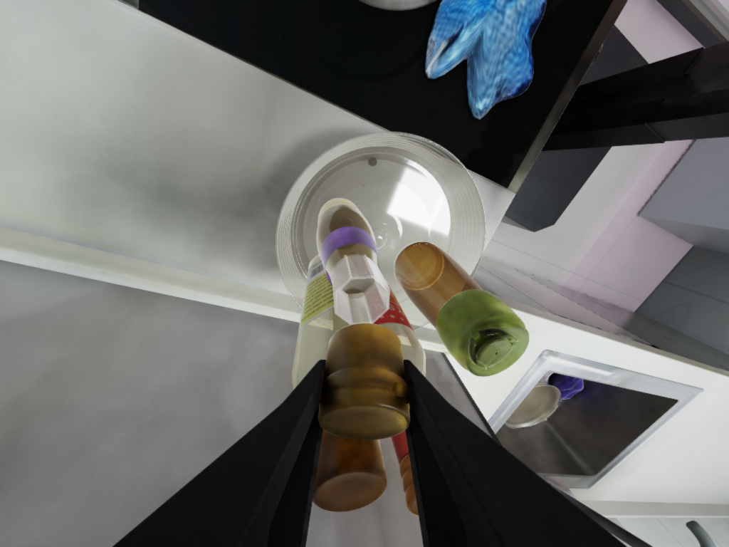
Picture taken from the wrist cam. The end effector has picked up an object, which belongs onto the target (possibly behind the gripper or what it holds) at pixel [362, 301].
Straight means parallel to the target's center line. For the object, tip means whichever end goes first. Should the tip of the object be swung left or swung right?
It should be swung left.
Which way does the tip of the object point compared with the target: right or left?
Right
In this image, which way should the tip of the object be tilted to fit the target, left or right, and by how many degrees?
Left, 12 degrees
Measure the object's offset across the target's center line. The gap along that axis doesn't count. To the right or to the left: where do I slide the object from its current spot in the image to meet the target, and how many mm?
To the right, 3.7 mm
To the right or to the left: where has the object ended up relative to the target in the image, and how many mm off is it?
To the left, 3.7 mm
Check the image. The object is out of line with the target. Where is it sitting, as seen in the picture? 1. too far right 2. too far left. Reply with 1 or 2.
2
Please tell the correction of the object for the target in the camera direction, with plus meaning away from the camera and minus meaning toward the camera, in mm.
-17.7 mm
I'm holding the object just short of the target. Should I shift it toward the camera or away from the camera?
I should shift it toward the camera.
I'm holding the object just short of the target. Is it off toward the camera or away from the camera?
It's off away from the camera.
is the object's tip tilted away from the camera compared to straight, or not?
no
